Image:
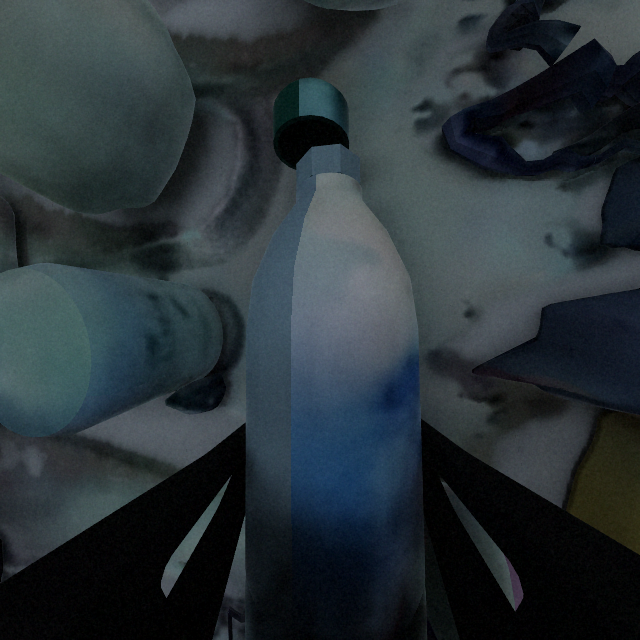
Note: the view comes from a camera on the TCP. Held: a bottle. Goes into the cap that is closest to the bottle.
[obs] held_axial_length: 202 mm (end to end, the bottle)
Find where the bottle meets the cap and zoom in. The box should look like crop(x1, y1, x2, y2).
crop(150, 60, 530, 440)
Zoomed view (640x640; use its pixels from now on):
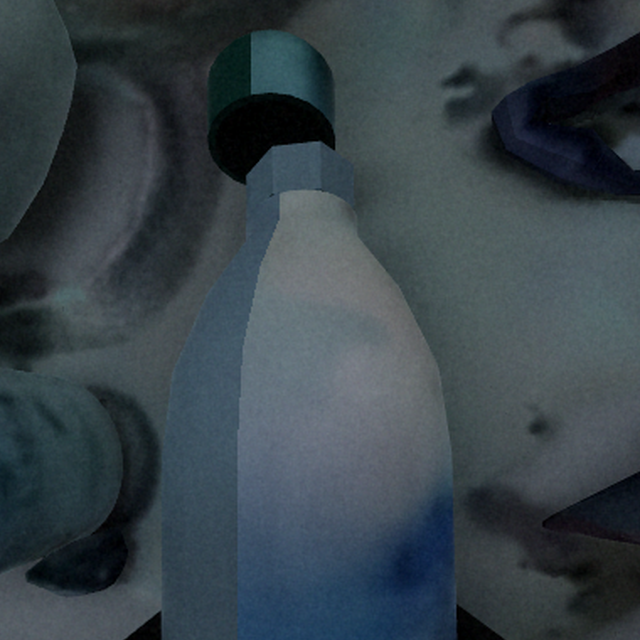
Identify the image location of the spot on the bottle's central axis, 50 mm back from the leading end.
[303, 373]
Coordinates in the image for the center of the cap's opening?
[272, 149]
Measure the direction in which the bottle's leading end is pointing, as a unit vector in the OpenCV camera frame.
[-0.01, -1.00, 0.04]
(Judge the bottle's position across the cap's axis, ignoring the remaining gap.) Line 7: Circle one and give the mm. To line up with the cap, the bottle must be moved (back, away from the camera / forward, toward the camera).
Back, away from the camera, 2.4 mm
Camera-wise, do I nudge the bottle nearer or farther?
farther
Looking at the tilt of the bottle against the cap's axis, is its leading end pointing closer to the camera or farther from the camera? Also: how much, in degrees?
Farther, 5°
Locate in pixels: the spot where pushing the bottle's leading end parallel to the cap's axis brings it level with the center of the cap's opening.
[300, 142]
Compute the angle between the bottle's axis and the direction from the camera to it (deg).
53°
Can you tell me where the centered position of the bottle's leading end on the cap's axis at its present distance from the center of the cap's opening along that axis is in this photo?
[272, 192]
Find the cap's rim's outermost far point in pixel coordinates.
[274, 186]
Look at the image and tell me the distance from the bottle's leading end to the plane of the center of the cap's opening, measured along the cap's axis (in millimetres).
11.1 mm
